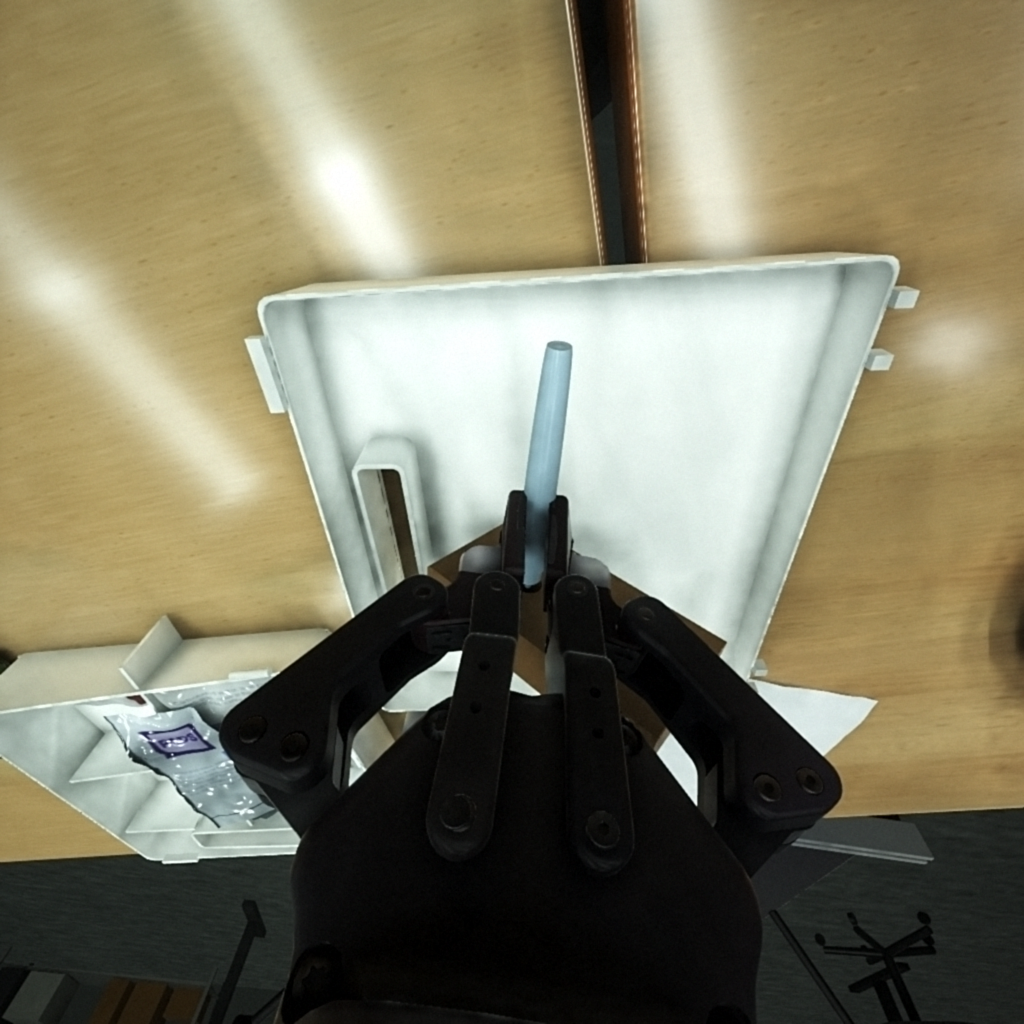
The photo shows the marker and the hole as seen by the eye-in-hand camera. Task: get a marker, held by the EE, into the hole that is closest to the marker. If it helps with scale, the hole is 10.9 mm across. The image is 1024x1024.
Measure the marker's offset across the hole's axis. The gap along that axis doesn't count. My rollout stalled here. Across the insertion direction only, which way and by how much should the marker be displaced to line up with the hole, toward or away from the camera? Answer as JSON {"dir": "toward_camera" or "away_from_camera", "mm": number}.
{"dir": "away_from_camera", "mm": 2.1}
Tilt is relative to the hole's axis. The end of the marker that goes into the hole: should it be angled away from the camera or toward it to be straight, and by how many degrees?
Toward the camera, 6.0°
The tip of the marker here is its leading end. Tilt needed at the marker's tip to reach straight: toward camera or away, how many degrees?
Toward, 6.0°
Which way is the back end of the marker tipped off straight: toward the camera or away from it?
The back end is tipped toward the camera.
